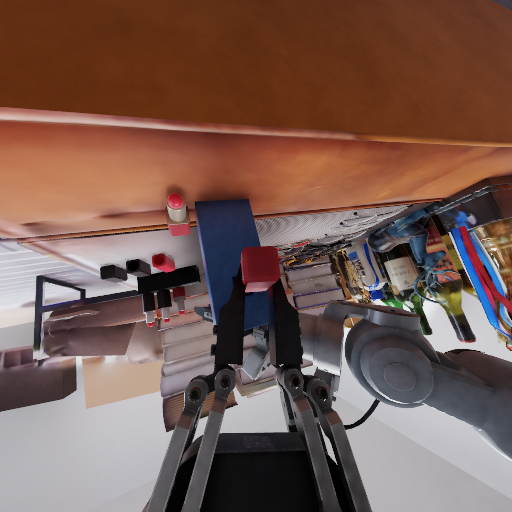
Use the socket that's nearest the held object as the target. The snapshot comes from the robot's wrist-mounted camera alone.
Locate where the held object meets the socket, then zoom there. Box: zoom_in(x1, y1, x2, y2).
zoom_in(210, 230, 310, 330)
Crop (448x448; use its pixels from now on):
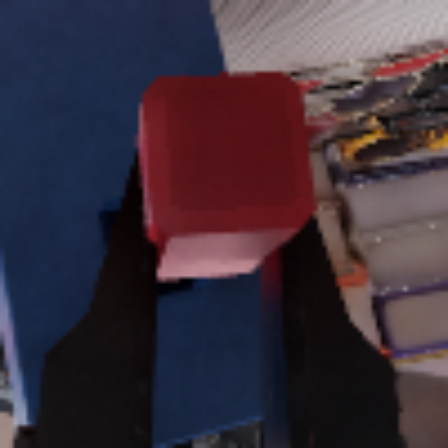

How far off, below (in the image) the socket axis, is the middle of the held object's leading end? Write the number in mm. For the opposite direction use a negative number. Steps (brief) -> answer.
Leading end at (196, 217), socket at (156, 242)
Gap along the axis ≈ 28.2 mm
Pushed straight in, it lands at (158, 243)
Its miss has a component of 0.1 px toward the bottom of the picture
Scale that way ≈ 4.86 px/mm
Offset = 0.1 / 4.86 = 0.0 mm
Answer: 0.0

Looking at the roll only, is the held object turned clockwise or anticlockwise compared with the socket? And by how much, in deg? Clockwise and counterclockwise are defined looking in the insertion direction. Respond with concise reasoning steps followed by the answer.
Across its leading end, its midline runs from (137, 221) to (254, 213)
Matched to the socket, that would run from (139, 230) to (253, 204)
So it's rolled about 9° clockwise
Answer: clockwise, 9 deg

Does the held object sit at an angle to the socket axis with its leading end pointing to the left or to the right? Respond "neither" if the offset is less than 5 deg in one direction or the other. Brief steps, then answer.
Leading end at (196, 217)
30 mm back along its center line: (215, 177)
If it were straight, that would be at (254, 178)
The difference has a component of 37.8 px to the left
At about 6.7 px/mm, that's 37.8 / 6.7 = 5.6 mm
Its tail end leans asin(5.6 / 30) = 11° that way, so its leading end points to the right
Answer: right

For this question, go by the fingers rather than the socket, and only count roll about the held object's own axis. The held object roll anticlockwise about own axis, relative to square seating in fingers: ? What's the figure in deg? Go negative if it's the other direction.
+7
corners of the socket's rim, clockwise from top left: (95, 201), (193, 184), (216, 283), (117, 305)
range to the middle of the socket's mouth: 17.6 cm
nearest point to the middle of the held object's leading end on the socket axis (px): (194, 217)
